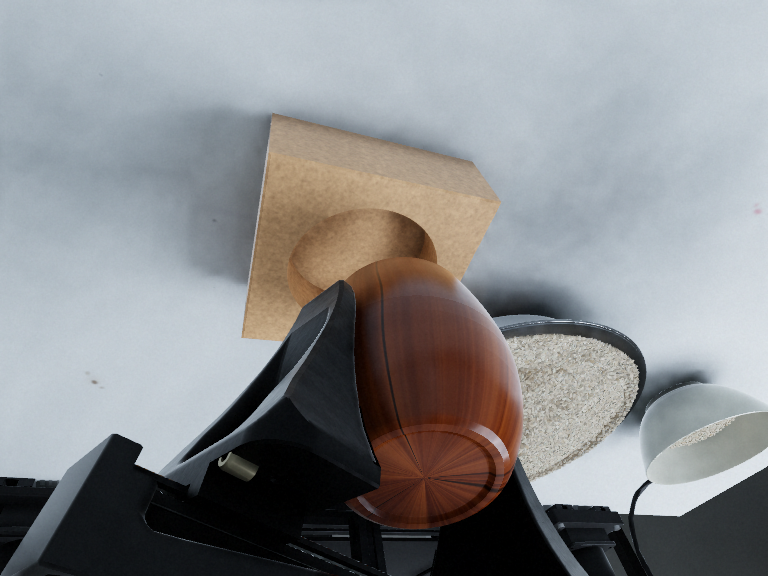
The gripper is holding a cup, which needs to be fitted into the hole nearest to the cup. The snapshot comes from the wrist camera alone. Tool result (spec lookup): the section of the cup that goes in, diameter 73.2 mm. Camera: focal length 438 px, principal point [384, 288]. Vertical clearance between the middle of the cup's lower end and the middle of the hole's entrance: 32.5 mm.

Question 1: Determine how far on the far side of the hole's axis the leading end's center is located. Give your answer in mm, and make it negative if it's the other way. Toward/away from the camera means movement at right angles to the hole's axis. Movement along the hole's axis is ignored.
4
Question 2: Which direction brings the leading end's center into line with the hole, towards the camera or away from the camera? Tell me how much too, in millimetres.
4 mm towards
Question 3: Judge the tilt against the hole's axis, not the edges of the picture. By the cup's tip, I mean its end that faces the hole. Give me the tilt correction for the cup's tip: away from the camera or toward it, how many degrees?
Toward the camera, 11.7°
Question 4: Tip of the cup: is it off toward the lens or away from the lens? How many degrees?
Away from the lens, 11.7°
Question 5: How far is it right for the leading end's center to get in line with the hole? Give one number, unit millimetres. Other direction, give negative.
-12
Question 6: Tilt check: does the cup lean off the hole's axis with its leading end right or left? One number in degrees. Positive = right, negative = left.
3.8
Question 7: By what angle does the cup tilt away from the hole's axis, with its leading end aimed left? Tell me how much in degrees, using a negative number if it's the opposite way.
-3.8
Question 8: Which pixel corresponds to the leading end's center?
[399, 320]
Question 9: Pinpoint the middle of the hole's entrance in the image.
[363, 274]
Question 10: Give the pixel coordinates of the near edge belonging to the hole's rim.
[347, 210]
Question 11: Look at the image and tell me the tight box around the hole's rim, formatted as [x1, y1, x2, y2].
[287, 208, 436, 327]
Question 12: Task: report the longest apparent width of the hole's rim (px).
151
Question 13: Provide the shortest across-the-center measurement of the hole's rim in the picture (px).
117
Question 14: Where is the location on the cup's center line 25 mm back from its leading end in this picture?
[405, 355]
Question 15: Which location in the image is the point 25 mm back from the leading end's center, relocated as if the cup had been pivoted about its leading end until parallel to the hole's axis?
[411, 363]
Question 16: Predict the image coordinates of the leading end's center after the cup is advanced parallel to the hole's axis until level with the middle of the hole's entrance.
[387, 274]
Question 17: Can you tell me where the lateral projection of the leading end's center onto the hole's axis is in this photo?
[373, 320]
